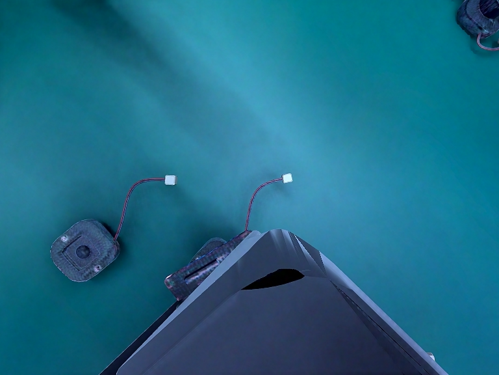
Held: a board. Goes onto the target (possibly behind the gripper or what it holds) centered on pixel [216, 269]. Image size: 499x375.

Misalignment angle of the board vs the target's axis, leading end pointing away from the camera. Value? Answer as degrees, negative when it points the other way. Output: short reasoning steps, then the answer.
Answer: Leading end at (234, 291)
10 mm back along its center line: (232, 310)
If it were straight, that would be at (234, 304)
The difference has a component of 5.9 px farther from the camera
At about 2.9 px/mm, that's 5.9 / 2.9 = 2.0 mm
Its rear end leans asin(2.0 / 10) = 12° that way, so its leading end points closer to the camera
Final answer: -12
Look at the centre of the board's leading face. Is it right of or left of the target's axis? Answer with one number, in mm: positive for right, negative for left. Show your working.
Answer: Leading end at (234, 291), target at (216, 269)
Gap along the axis ≈ 27.2 mm
Pushed straight on, it lands at (232, 268)
Its miss has a component of 16.5 px right
Scale that way ≈ 2.07 px/mm
Offset = 16.5 / 2.07 = 8.0 mm
Final answer: 8.0
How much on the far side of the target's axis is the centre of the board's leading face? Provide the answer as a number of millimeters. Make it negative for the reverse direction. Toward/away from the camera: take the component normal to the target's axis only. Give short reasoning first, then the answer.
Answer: Leading end at (234, 291), target at (216, 269)
Gap along the axis ≈ 27.2 mm
Pushed straight on, it lands at (232, 268)
Its miss has a component of 1.9 px closer to the camera
Scale that way ≈ 2.05 px/mm
Offset = 1.9 / 2.05 = 0.9 mm
Final answer: -0.9
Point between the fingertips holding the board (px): (228, 276)
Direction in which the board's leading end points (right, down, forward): [-0.01, -0.22, 0.98]
